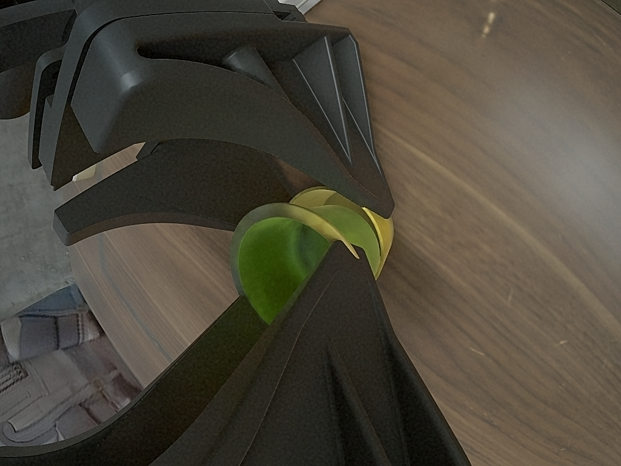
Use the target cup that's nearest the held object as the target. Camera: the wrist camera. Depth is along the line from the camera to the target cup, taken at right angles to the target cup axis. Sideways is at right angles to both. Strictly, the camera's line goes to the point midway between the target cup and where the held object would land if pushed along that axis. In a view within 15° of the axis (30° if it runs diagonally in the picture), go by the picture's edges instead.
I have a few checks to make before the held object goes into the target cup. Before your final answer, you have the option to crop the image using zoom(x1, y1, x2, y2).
zoom(250, 130, 440, 320)
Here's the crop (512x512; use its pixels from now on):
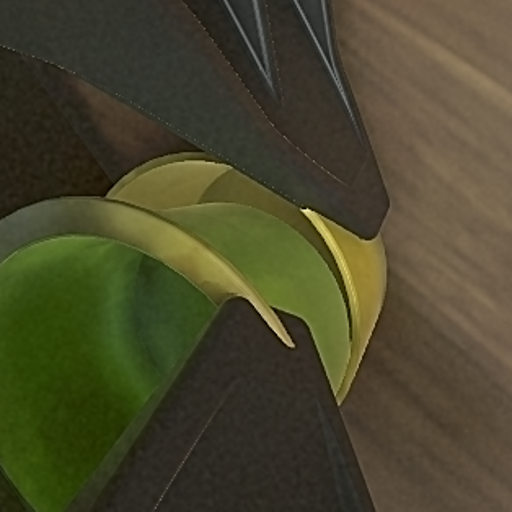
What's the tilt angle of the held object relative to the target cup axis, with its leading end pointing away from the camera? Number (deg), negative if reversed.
0.4
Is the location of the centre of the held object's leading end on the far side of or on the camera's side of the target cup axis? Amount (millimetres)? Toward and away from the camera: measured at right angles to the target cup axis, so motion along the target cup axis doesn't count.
Camera's side, 4 mm
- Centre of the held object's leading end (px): (234, 321)
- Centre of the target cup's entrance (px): (208, 312)
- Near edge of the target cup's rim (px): (319, 232)
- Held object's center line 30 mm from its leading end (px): (130, 402)
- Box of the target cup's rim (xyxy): [86, 162, 351, 447]
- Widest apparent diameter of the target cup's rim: 303 px
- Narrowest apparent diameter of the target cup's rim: 244 px
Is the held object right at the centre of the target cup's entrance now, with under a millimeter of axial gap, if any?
Yes
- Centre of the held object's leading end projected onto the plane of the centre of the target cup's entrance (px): (236, 320)
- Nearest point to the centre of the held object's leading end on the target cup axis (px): (205, 313)
